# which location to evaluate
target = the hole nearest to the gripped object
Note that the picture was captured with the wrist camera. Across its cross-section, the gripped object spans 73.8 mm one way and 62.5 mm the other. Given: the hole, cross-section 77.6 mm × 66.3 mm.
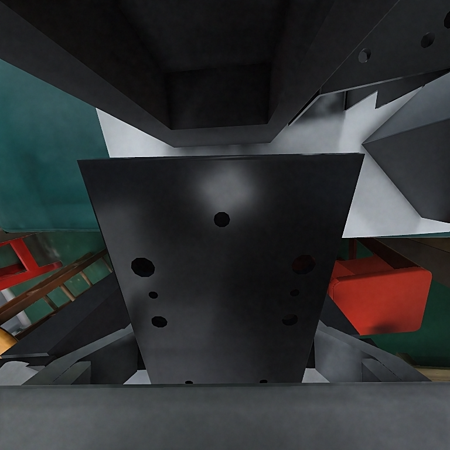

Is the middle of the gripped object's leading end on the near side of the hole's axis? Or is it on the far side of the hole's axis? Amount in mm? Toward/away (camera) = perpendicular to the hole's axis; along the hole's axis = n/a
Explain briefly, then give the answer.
Leading end at (222,167), hole at (205,93)
Gap along the axis ≈ 29.0 mm
Pushed straight in, it lands at (220,89)
Its miss has a component of 4.4 px to the near side
Scale that way ≈ 1.51 px/mm
Offset = 4.4 / 1.51 = 2.9 mm
Answer: near side, 2.9 mm

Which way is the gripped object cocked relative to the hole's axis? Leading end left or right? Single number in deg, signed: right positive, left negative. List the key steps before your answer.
Leading end at (222,167)
50 mm back along its center line: (224,260)
If it were straight, that would be at (225,261)
The difference has a component of 0.6 px left
At about 1.72 px/mm, that's 0.6 / 1.72 = 0.3 mm
Its tail end leans asin(0.3 / 50) = 0° that way
Answer: 0

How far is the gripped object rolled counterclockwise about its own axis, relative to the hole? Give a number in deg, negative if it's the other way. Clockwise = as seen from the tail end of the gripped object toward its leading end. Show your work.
Across its leading end, its midline runs from (155,169) to (290,166)
Matched to the hole, that would run from (158,169) to (292,165)
So it's rolled about 5° clockwise
Answer: -5

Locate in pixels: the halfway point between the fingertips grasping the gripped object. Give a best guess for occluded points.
(225,320)

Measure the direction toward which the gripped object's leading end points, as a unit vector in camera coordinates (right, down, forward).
[-0.02, -0.95, -0.32]

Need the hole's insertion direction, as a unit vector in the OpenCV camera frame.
[-0.03, -0.95, -0.31]

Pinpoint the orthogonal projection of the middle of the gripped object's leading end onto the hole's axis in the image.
(209,168)

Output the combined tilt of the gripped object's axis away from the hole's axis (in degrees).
1°
